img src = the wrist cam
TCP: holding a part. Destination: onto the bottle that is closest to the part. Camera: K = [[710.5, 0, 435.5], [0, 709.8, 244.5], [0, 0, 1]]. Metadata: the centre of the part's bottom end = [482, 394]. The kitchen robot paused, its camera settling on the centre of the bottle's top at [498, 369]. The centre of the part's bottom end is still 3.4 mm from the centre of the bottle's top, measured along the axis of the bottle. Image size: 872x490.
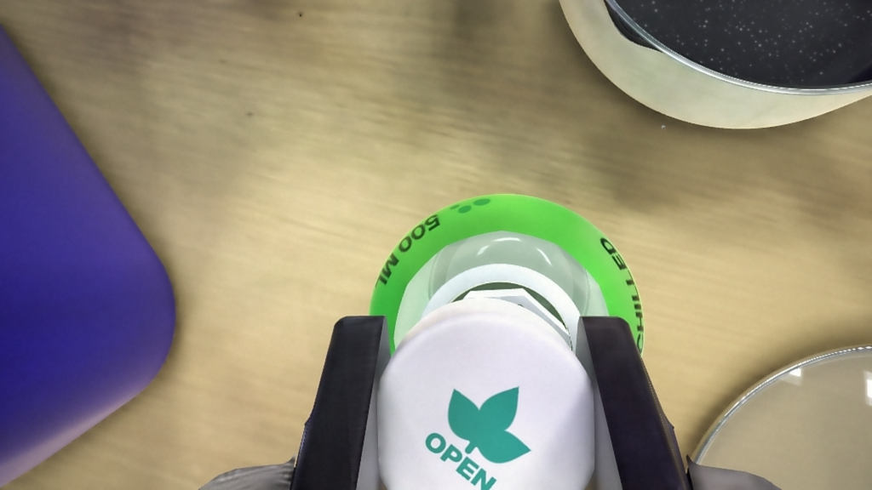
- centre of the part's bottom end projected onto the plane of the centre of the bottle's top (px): [483, 389]
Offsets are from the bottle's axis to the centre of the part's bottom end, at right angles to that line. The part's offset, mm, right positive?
-2 mm
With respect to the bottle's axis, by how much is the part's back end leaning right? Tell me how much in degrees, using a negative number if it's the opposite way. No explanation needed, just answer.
3.4
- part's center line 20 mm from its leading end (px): [484, 427]
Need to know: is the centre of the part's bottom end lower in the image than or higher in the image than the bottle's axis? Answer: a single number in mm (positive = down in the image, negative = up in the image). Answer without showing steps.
3
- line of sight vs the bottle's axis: 10.1°
